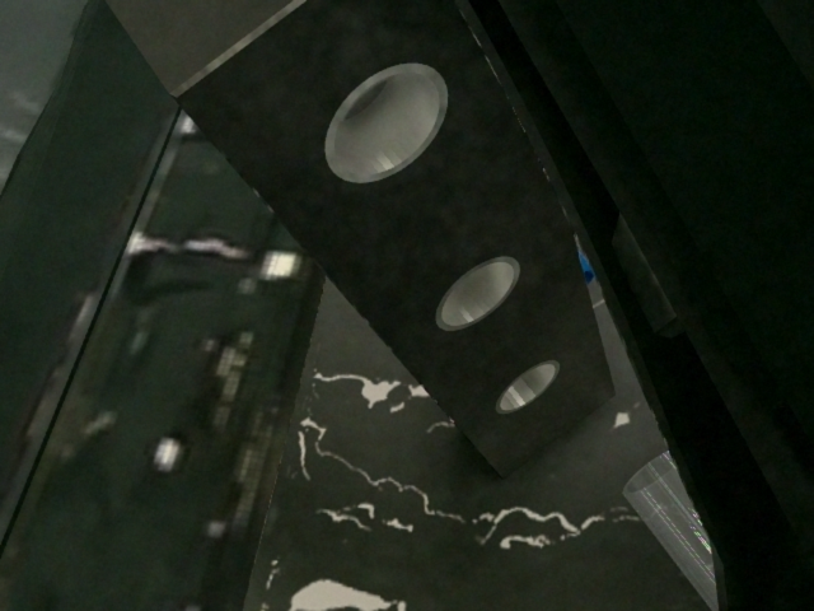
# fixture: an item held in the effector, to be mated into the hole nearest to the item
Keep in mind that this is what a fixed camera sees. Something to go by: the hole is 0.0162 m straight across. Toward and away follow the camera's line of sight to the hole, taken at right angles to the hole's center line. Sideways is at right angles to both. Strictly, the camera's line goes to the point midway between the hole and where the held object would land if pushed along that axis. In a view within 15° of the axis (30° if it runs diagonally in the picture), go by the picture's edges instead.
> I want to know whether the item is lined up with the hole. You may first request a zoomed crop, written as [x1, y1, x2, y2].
[334, 80, 814, 560]
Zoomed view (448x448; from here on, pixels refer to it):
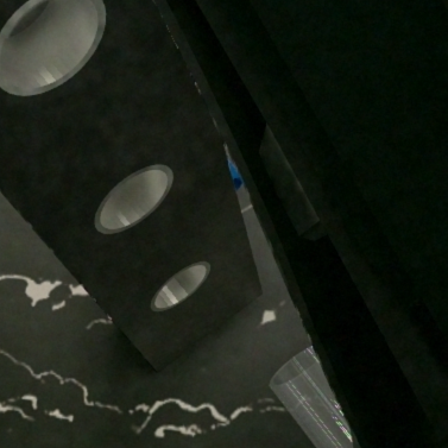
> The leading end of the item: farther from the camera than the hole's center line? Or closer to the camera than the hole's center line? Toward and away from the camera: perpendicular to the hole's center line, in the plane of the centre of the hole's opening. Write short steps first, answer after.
Leading end at (298, 365), hole at (134, 200)
Gap along the axis ≈ 45.3 mm
Pushed straight in, it lands at (145, 184)
Its miss has a component of 4.6 px closer to the camera
Scale that way ≈ 2.32 px/mm
Offset = 4.6 / 2.32 = 2.0 mm
=> closer
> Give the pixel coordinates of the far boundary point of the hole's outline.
(146, 213)
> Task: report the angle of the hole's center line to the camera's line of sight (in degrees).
63 degrees
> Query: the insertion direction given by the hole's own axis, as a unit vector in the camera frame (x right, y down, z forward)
[-0.53, -0.69, 0.49]
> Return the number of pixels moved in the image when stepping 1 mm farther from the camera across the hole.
2.3
